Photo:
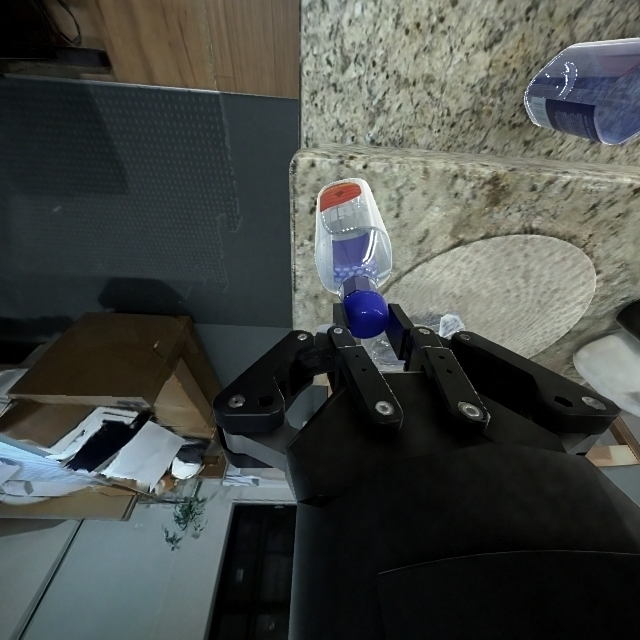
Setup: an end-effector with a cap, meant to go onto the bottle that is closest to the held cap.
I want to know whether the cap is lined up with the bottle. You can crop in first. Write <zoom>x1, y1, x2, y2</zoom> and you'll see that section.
<zoom>290, 260, 390, 360</zoom>
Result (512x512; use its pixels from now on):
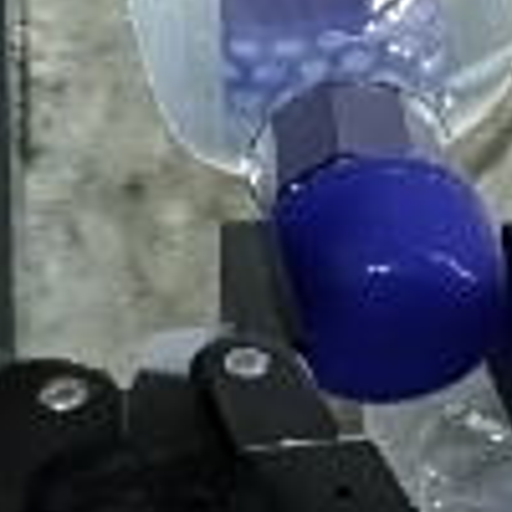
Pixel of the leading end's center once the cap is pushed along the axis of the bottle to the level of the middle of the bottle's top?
(371, 221)
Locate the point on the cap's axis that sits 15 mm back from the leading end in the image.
(388, 313)
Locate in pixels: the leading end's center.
(373, 235)
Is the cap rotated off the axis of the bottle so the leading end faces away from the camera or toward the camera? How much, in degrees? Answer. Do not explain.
0°
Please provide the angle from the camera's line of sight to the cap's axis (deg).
44
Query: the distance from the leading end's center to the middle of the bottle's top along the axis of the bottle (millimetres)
3.1
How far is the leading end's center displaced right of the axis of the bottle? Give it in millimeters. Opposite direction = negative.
1.9
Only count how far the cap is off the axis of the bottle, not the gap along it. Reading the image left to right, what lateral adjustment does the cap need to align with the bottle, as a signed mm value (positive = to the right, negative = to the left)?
-1.9 mm
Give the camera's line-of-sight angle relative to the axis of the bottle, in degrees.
43
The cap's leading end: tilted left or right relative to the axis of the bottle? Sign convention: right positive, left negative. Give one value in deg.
-1
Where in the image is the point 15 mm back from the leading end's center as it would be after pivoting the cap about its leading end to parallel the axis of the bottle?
(386, 313)
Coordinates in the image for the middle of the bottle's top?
(357, 222)
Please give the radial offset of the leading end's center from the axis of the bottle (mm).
1.9
